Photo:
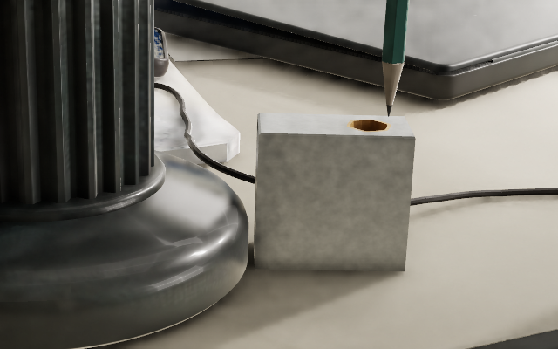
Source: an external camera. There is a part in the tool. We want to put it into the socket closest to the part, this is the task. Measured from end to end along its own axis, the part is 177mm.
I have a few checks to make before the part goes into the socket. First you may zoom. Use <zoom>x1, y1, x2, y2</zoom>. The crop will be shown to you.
<zoom>340, 40, 470, 170</zoom>
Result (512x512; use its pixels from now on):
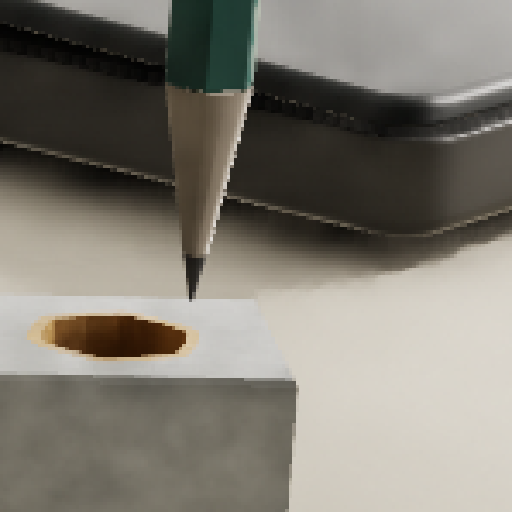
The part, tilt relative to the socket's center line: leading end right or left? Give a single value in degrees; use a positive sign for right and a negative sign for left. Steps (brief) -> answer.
Leading end at (190, 300)
20 mm back along its center line: (211, 58)
If it were straight, that would be at (208, 58)
The difference has a component of 3.0 px right
At about 12.69 px/mm, that's 3.0 / 12.69 = 0.2 mm
Its top leans asin(0.2 / 20) = 1° that way, so its leading end points left
Final answer: -1
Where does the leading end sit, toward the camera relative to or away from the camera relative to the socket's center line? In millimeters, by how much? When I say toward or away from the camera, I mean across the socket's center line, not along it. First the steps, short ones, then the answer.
Leading end at (190, 300), socket at (113, 336)
Gap along the axis ≈ 4.3 mm
Pushed straight in, it lands at (187, 352)
Its miss has a component of 11.6 px toward the camera
Scale that way ≈ 3.55 px/mm
Offset = 11.6 / 3.55 = 3.3 mm
Final answer: toward, 3.3 mm
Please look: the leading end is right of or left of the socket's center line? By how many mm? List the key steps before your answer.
Leading end at (190, 300), socket at (113, 336)
Gap along the axis ≈ 4.3 mm
Pushed straight in, it lands at (187, 352)
Its miss has a component of 74.7 px right
Scale that way ≈ 12.33 px/mm
Offset = 74.7 / 12.33 = 6.1 mm
Final answer: right, 6.1 mm
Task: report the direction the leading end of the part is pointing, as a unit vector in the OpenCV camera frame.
[-0.05, 0.94, 0.33]
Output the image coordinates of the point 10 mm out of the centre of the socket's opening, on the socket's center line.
(121, 217)
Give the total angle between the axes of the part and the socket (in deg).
1 degree
